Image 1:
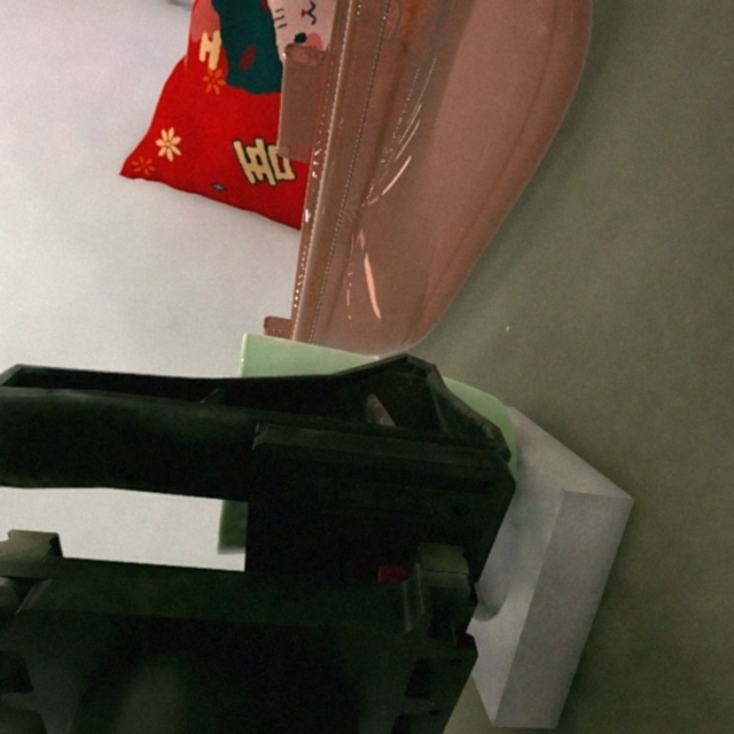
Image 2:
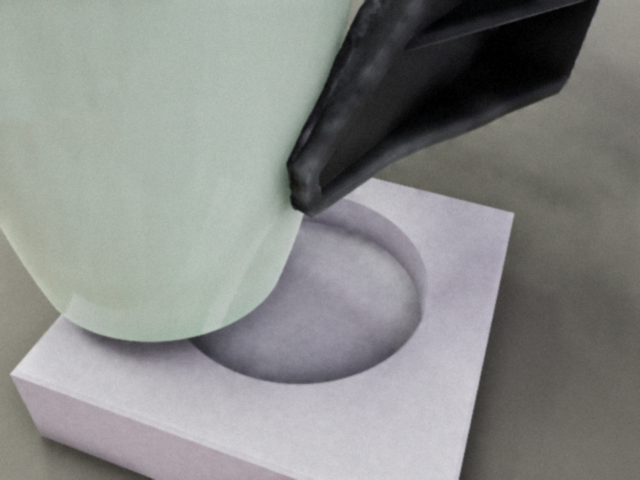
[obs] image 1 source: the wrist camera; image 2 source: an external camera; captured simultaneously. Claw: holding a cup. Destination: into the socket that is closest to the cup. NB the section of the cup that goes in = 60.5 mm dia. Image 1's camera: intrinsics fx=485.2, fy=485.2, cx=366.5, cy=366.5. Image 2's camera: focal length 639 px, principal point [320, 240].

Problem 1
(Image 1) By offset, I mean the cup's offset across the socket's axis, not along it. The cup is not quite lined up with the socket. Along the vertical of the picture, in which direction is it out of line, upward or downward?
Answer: Upward

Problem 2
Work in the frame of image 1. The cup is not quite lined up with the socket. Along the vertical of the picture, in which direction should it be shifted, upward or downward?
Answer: Downward

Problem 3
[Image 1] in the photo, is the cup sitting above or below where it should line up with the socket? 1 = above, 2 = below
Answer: 1

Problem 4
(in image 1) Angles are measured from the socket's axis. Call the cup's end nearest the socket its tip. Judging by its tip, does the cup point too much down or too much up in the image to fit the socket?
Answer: up

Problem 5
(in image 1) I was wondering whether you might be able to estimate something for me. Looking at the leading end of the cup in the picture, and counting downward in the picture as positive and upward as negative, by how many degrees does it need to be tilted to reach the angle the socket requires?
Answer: +3°

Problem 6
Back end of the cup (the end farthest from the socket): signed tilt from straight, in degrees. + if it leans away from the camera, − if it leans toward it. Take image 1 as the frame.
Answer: -4°

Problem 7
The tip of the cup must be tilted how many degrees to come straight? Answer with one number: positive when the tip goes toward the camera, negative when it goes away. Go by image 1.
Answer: +4°
